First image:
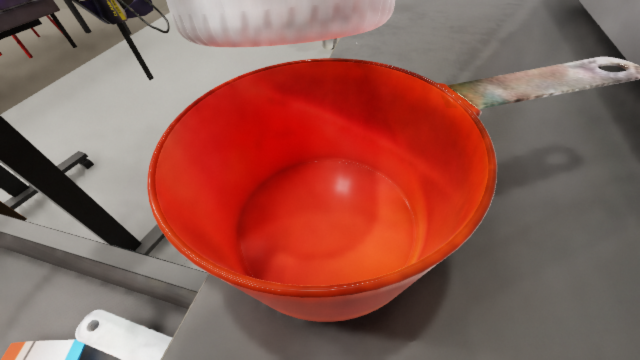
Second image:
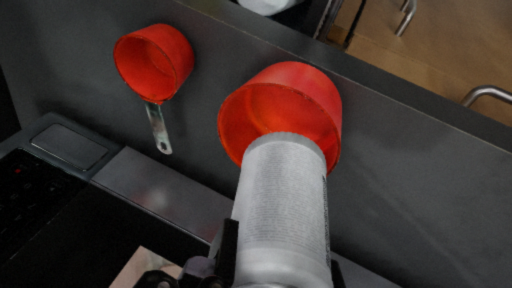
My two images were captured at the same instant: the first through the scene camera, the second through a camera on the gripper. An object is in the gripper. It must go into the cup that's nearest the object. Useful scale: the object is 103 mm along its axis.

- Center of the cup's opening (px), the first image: (317, 133)
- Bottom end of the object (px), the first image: (288, 30)
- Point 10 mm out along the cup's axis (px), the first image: (314, 103)
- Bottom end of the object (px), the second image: (284, 161)
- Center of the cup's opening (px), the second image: (275, 141)
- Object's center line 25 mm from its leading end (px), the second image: (281, 189)
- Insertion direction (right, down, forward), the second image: [0.36, -0.60, 0.71]
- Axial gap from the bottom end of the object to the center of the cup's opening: 23 mm
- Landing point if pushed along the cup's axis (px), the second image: (294, 139)
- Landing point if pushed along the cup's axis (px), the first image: (299, 107)
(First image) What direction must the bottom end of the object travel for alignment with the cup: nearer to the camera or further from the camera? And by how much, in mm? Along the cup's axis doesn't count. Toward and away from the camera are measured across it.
14 mm nearer
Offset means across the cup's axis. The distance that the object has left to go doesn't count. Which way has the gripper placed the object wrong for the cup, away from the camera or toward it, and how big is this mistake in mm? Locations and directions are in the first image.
Away from the camera, 14 mm.
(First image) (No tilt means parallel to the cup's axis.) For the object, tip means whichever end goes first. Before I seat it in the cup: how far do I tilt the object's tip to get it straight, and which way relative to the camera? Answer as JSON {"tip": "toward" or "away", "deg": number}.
{"tip": "away", "deg": 14}
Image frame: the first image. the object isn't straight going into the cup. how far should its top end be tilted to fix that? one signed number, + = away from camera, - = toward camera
-14°
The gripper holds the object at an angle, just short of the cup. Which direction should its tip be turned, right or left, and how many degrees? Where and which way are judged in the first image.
Right, 2 degrees
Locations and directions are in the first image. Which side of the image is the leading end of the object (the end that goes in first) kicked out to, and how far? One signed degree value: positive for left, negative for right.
2°
